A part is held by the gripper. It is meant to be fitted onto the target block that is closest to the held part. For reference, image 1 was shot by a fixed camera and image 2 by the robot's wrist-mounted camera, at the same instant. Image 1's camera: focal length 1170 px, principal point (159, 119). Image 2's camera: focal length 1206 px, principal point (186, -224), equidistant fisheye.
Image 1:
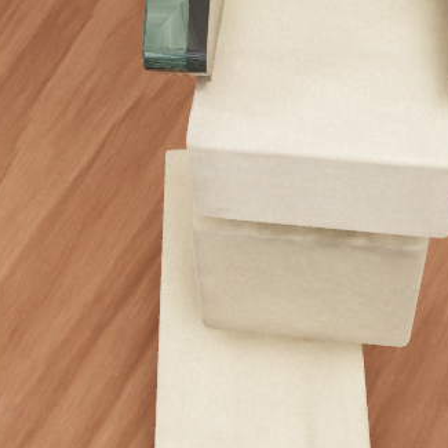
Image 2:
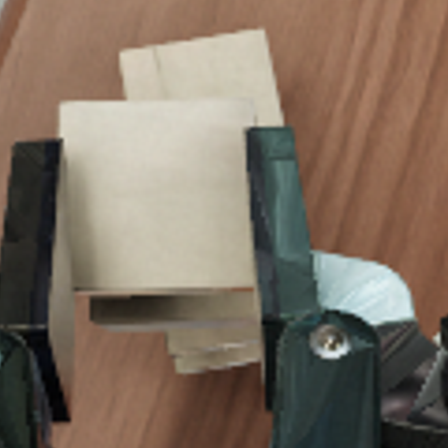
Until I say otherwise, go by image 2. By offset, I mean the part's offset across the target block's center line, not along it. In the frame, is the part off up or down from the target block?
up
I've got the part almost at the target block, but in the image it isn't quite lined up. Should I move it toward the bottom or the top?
bottom
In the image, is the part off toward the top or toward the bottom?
Top
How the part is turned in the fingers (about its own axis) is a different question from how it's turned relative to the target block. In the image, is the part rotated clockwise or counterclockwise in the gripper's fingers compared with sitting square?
clockwise
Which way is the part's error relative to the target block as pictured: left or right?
Left
